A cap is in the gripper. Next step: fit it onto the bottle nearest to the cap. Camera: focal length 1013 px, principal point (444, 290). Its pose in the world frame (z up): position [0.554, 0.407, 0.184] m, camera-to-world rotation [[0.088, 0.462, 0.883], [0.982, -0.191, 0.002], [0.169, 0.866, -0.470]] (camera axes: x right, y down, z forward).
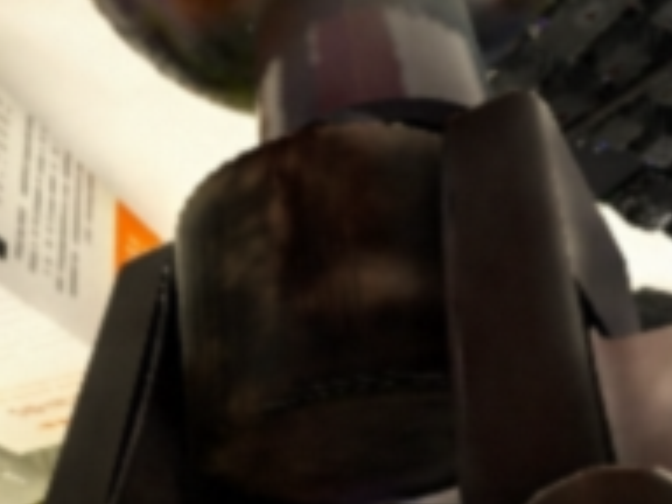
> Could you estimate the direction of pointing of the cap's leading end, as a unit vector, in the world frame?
[0.02, 0.00, -1.00]
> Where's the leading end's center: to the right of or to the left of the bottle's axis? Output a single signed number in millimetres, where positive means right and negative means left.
-4
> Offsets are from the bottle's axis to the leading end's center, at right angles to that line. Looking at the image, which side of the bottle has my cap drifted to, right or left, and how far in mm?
Left, 4 mm
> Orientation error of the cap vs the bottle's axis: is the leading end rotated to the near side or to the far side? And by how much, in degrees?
1 deg to the far side
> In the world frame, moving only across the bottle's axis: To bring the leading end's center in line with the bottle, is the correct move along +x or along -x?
+x
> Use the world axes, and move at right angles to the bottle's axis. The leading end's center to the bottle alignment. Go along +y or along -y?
+y
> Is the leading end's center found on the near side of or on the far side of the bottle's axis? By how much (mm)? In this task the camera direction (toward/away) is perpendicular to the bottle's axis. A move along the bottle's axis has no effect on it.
3 mm to the near side
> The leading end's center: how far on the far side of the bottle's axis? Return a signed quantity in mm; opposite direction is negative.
-3
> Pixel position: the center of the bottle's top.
(387, 179)
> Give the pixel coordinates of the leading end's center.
(342, 226)
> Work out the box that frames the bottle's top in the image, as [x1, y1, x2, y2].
[261, 96, 511, 246]
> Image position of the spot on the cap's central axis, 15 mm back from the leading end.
(366, 390)
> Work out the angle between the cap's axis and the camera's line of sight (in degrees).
57
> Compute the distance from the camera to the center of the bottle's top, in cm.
9.0 cm
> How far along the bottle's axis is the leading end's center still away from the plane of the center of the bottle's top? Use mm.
6 mm
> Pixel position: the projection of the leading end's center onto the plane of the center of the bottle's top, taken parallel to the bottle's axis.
(333, 168)
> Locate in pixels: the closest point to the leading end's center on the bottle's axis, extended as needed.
(397, 235)
